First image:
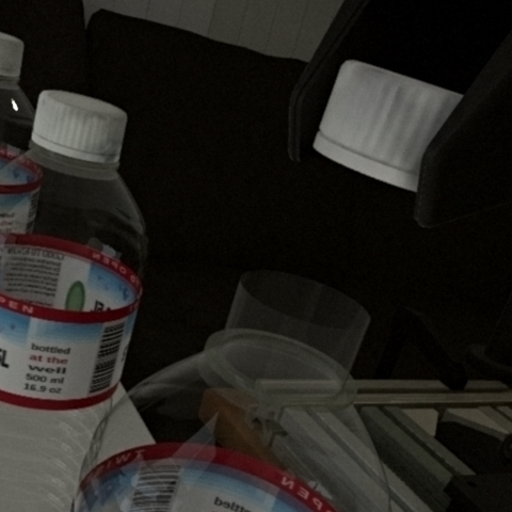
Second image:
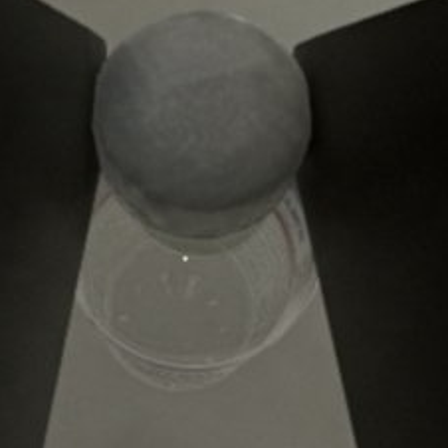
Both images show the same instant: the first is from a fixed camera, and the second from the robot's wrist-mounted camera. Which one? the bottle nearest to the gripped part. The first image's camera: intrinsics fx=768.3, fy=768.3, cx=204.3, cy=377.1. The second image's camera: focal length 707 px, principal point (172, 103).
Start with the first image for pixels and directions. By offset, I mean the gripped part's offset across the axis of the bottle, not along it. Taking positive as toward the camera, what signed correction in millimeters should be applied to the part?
+4 mm
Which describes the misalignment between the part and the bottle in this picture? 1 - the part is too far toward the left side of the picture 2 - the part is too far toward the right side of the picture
2
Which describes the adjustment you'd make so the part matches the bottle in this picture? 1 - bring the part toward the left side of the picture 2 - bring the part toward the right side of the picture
1
